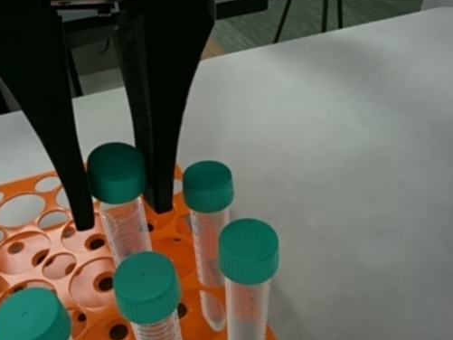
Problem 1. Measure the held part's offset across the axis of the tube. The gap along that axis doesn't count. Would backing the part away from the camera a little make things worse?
Yes

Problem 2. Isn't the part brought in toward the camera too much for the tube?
No

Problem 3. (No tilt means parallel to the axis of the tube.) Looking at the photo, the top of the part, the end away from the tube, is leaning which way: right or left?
right

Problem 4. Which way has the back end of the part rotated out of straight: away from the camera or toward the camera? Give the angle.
Toward the camera, 10°

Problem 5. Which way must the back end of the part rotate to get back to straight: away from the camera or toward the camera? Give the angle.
Away from the camera, 10°

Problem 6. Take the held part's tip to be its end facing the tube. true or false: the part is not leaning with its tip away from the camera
false

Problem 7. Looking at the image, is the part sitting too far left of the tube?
No

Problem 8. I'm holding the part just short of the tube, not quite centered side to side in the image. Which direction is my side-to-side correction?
Leftward.
